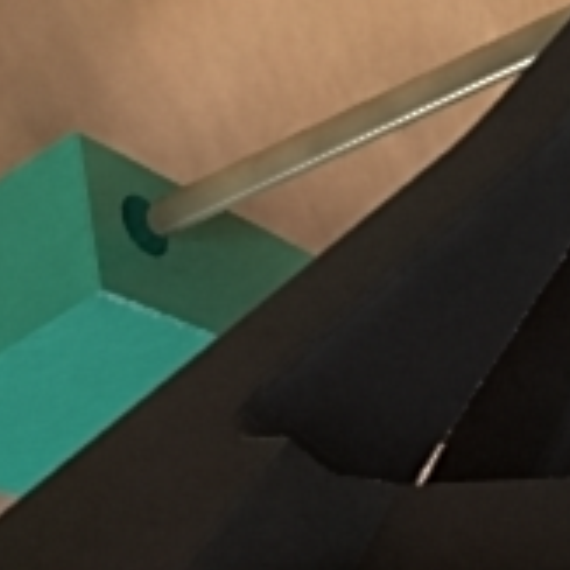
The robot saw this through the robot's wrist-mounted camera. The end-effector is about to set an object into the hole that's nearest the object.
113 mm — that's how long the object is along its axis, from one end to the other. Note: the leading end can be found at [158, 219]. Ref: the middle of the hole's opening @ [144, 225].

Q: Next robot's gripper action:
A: Swing the object's rear end 6 degrees toward the top of the picture and 10 degrees to the far side, pivoting on its leading end. Shift the object 1.9 mm to the near side. Then guide it straight in.
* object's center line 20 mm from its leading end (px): [322, 142]
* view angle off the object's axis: 54 degrees
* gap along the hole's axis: 0.5 mm
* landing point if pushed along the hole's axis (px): [154, 222]
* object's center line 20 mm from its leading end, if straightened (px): [324, 115]
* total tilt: 12 degrees
